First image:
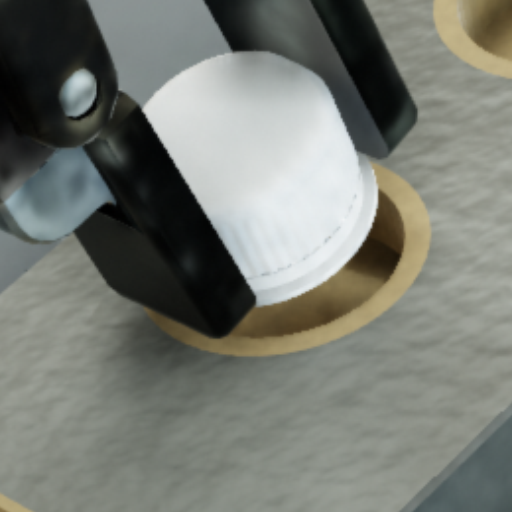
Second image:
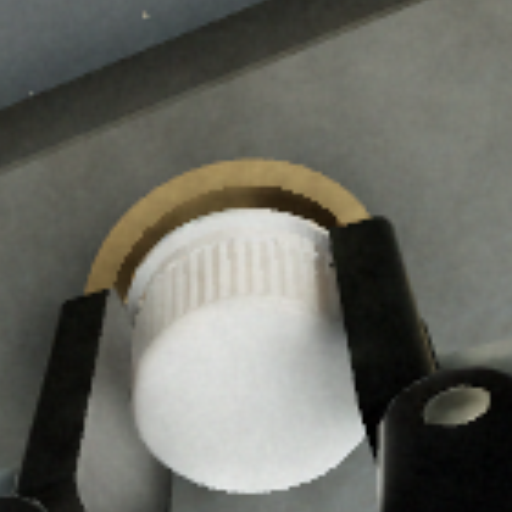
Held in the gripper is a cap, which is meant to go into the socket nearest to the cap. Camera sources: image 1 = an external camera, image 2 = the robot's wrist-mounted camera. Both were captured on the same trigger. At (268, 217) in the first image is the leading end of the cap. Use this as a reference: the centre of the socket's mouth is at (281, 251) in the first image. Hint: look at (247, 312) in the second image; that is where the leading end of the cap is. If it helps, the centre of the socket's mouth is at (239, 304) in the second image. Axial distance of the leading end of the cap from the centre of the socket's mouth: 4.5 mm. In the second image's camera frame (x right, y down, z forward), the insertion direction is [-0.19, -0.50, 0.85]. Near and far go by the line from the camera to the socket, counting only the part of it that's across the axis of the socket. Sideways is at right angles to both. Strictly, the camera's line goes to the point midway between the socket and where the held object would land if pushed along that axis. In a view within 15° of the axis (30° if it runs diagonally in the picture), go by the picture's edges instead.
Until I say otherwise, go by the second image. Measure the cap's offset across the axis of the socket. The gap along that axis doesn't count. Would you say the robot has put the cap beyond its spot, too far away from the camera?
No
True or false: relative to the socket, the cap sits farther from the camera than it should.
False
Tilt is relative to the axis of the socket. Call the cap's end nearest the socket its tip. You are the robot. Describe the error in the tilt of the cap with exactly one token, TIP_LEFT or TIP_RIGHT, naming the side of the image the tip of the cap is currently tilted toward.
TIP_RIGHT
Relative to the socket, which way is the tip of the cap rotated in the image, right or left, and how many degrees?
Right, 11.1 degrees
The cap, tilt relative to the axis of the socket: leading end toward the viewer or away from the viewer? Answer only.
toward
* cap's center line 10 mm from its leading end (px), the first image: (243, 165)
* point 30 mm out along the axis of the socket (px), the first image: (230, 56)
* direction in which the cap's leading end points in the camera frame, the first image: [0.32, 0.57, 0.76]
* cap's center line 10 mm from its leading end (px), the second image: (251, 367)
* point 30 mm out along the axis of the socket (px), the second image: (305, 456)
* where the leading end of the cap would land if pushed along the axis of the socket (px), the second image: (239, 293)
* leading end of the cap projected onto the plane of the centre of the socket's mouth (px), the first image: (275, 245)
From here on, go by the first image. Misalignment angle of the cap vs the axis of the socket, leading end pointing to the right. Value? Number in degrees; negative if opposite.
+7.4
